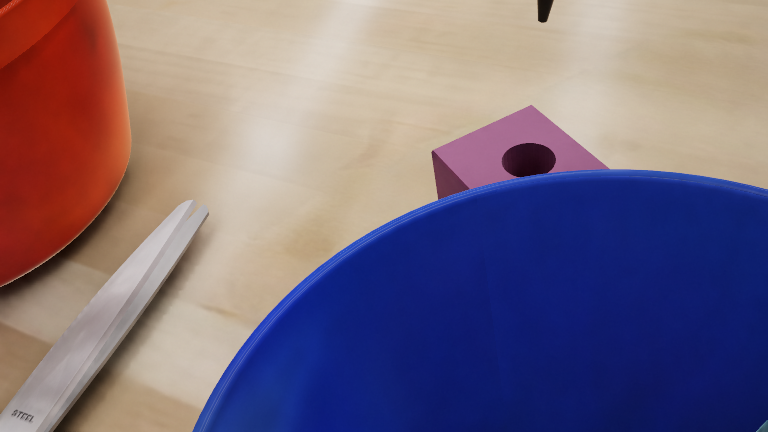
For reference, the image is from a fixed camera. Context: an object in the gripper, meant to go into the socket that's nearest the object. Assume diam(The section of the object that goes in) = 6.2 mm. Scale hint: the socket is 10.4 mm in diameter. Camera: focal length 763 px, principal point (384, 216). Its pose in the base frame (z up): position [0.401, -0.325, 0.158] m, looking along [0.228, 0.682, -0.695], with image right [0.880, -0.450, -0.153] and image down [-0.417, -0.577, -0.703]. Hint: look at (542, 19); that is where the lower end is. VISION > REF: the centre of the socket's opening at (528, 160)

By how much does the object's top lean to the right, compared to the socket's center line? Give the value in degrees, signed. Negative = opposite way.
7
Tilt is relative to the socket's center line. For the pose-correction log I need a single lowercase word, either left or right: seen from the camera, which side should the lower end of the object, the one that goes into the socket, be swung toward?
right
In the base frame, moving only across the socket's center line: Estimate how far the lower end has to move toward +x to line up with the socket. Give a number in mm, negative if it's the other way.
-2.4
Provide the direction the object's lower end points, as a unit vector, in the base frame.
[-0.07, 0.11, -0.99]
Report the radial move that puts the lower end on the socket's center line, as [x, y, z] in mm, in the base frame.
[-2.4, 1.8, 0.0]
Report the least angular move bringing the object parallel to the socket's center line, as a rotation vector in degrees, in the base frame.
[-6, -4, 0]
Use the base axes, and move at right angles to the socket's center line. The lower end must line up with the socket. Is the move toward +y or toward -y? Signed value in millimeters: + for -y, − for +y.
-1.8
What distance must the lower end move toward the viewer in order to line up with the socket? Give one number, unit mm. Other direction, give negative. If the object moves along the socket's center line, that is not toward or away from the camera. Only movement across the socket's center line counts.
-0.1
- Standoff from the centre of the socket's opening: 31.0 mm
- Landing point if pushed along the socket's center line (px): (544, 160)
